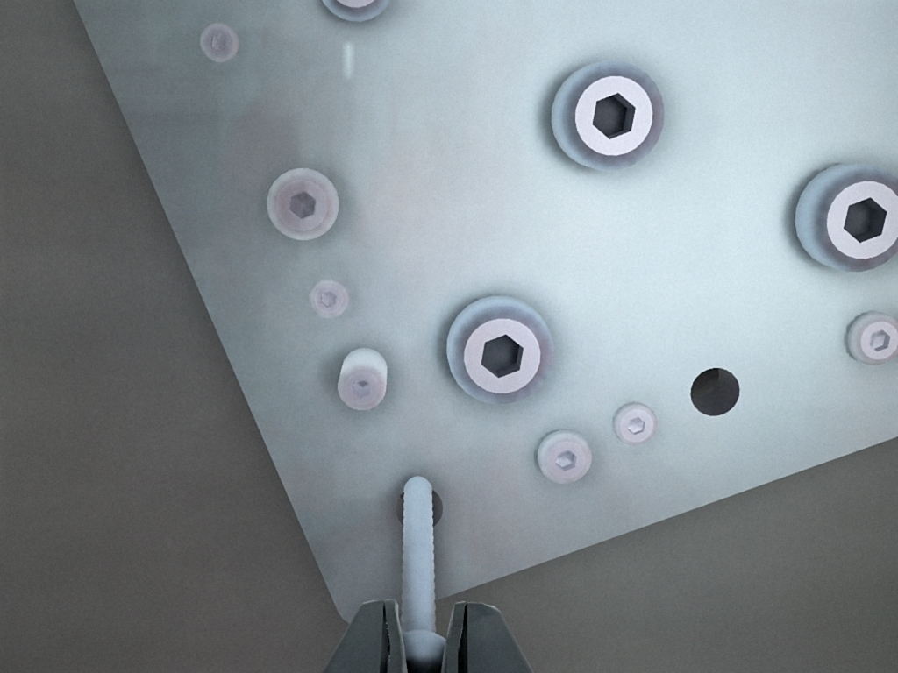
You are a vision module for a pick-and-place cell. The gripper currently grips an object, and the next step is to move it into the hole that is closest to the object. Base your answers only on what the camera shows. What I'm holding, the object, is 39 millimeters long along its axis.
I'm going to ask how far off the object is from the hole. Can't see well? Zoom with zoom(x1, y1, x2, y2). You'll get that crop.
zoom(300, 400, 560, 660)
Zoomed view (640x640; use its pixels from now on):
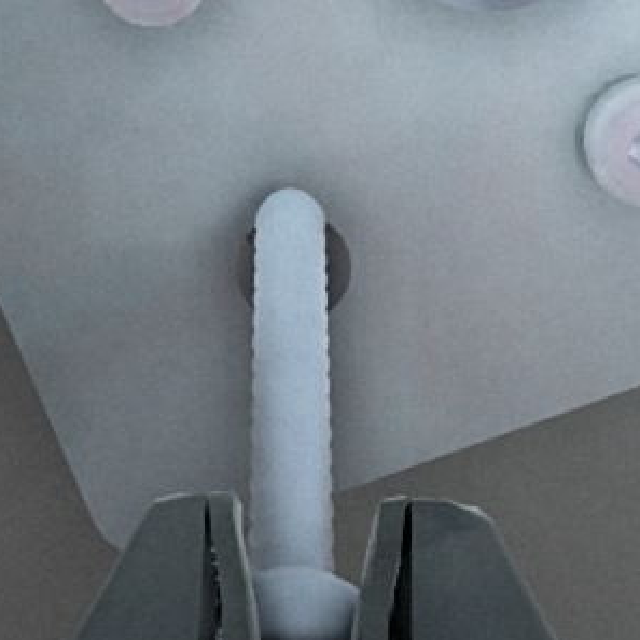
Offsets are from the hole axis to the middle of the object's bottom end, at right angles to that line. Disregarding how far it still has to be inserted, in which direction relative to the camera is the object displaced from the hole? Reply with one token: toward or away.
toward
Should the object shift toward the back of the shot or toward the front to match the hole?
Toward the back
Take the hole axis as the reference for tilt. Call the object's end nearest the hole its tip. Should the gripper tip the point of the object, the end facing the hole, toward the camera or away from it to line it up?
Away from it
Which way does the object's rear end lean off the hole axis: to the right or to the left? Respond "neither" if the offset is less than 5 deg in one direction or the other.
neither
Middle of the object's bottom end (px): (290, 213)
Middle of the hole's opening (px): (293, 268)
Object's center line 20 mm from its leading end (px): (291, 436)
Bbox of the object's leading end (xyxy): [255, 183, 324, 244]
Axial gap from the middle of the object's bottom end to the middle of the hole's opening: 1.5 mm
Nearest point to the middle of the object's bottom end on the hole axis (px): (293, 279)
